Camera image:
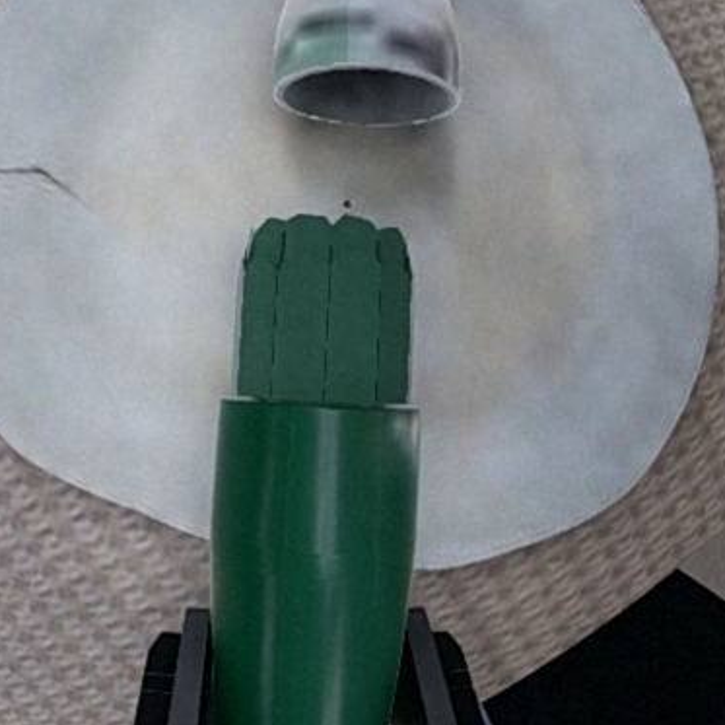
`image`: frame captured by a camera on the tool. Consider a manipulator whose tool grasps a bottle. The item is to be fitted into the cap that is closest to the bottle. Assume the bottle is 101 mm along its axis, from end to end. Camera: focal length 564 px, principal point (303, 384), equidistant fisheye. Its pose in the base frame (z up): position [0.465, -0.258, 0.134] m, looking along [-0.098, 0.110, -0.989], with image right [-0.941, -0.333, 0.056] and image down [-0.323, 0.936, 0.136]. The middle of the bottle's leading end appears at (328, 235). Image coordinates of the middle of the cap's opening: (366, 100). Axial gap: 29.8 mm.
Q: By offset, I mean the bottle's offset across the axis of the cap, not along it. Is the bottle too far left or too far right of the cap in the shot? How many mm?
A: Left, 6.4 mm

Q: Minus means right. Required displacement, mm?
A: -6.4 mm

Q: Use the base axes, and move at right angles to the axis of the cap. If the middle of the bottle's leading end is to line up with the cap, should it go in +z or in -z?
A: -z

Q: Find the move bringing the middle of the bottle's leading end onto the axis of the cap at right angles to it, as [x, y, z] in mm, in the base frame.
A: [-6.8, -2.3, -6.1]

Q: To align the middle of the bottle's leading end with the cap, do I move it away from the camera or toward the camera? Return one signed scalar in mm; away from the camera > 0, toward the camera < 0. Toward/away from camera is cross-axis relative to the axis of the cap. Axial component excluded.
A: +6.9

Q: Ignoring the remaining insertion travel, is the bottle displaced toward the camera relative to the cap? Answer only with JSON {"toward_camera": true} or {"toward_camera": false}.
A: {"toward_camera": true}

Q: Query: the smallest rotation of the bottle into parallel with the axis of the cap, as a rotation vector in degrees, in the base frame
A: [-9, -3, 1]

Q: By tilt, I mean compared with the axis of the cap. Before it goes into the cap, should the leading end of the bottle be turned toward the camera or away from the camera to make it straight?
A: toward

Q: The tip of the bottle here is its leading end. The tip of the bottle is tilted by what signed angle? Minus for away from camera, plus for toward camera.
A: -10°

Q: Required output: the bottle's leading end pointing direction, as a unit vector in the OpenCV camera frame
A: [0.05, -1.00, 0.00]

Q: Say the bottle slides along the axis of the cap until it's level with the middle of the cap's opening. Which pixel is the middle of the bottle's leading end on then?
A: (334, 87)
